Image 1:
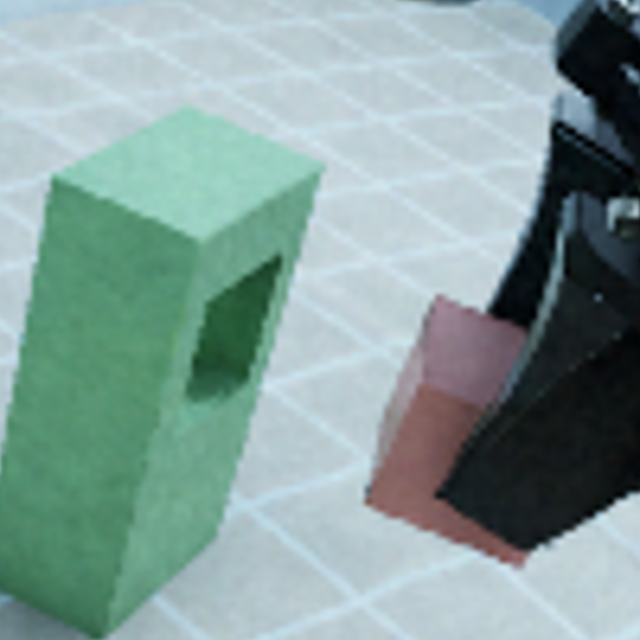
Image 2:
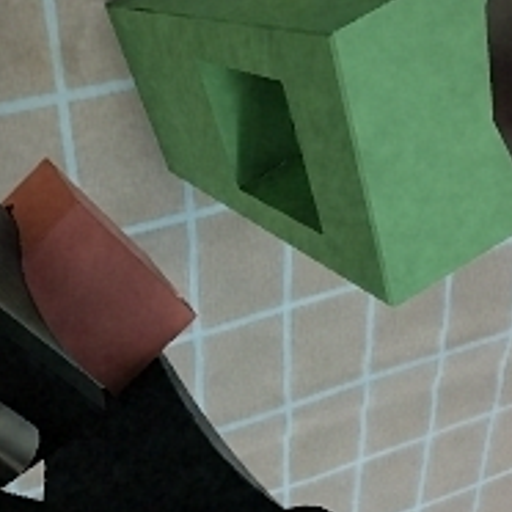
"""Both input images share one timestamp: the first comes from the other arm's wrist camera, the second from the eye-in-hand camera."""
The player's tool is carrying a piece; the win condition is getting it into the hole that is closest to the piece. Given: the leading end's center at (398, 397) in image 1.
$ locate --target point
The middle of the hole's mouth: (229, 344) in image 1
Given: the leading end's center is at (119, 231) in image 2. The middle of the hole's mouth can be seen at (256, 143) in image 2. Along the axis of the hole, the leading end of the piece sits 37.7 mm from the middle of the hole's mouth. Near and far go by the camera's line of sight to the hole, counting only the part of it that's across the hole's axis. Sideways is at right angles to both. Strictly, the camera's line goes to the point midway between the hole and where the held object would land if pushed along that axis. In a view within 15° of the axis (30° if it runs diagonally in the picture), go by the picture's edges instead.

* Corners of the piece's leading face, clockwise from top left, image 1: (435, 291), (419, 381), (360, 506), (380, 412)
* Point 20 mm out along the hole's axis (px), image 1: (314, 387)
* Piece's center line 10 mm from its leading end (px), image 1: (446, 417)
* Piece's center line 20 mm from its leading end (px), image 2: (49, 299)
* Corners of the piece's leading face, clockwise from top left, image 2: (46, 154), (148, 253), (200, 317), (78, 199)
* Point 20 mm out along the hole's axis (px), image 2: (179, 187)
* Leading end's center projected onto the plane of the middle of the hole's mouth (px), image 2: (275, 142)
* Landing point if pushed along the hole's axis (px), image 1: (232, 314)
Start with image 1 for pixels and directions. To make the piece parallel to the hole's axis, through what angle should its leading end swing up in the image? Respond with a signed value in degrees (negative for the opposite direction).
6
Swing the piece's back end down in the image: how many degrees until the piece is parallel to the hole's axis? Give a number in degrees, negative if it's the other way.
6
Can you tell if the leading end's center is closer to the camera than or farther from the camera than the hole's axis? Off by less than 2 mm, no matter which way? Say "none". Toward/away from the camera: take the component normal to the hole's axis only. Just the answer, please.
Closer
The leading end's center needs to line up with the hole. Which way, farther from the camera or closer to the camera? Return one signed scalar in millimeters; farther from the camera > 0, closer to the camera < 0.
6.6
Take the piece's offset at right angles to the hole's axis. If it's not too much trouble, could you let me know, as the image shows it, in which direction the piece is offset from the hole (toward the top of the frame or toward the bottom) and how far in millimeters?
Toward the top of the frame, 6.1 mm
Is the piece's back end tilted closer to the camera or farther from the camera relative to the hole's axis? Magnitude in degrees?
Farther, 18°
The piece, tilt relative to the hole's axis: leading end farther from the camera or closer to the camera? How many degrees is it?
Closer, 18°
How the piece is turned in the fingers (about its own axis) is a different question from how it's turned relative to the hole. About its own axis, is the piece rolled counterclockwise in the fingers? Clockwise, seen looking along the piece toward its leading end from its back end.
Yes
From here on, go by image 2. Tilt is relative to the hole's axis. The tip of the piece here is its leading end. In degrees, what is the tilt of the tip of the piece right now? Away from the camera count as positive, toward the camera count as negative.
-12°
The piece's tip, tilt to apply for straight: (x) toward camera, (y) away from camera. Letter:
y
